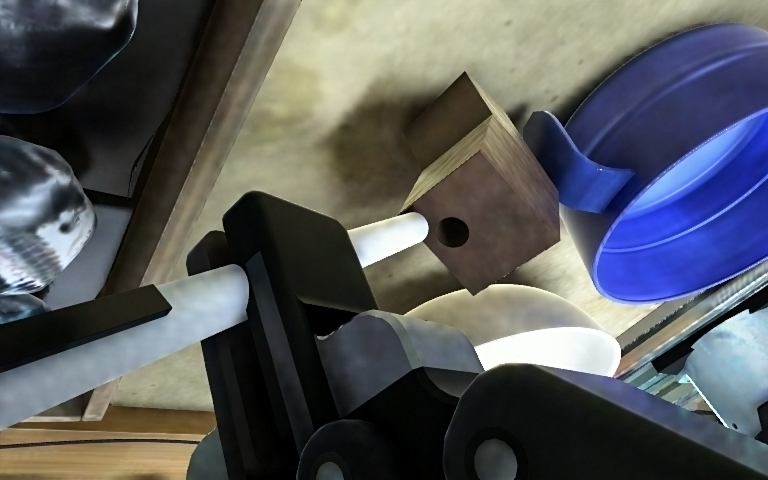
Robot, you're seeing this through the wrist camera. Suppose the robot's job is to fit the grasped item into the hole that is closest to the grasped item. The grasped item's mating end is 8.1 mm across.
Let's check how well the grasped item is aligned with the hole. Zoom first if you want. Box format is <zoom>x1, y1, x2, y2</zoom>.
<zoom>310, 130, 490, 310</zoom>
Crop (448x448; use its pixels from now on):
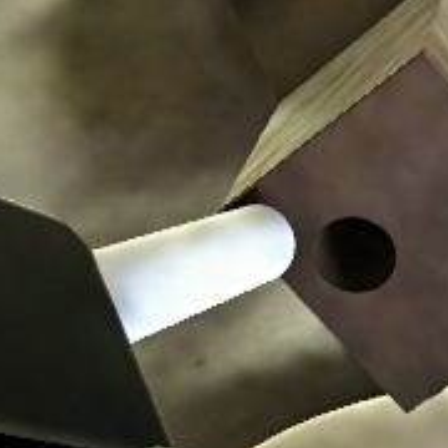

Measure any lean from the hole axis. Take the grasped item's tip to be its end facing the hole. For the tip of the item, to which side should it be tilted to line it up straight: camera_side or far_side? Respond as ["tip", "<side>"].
["tip", "camera_side"]

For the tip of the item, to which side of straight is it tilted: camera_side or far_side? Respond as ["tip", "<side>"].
["tip", "far_side"]

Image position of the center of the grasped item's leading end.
(262, 241)

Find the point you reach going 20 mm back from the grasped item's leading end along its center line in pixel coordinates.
(190, 268)

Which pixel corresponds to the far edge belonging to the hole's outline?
(339, 289)

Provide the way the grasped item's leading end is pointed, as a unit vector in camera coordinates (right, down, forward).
[0.38, -0.14, 0.91]

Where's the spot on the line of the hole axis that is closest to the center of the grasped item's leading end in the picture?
(349, 271)

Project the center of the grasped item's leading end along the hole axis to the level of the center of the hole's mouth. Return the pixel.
(269, 226)
